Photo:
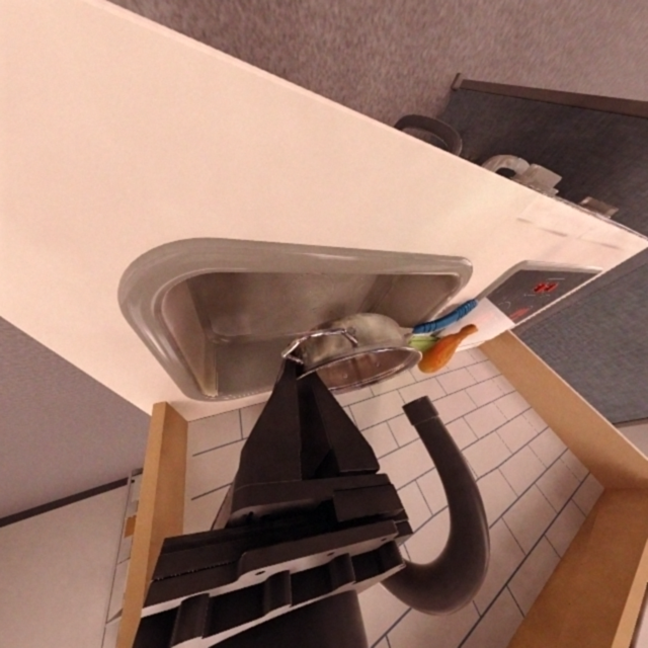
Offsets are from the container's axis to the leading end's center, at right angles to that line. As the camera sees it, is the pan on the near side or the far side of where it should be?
the near side
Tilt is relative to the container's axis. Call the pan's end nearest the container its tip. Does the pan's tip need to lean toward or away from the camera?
It needs to lean away from the camera.
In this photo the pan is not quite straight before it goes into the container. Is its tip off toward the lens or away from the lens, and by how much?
Toward the lens, 1.8°
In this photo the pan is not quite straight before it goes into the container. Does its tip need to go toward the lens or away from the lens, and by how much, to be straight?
Away from the lens, 1.8°
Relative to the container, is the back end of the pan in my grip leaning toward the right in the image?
No
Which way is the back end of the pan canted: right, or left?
It's canted left.
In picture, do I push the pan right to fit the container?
No
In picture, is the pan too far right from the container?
Yes
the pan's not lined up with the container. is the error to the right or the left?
to the right
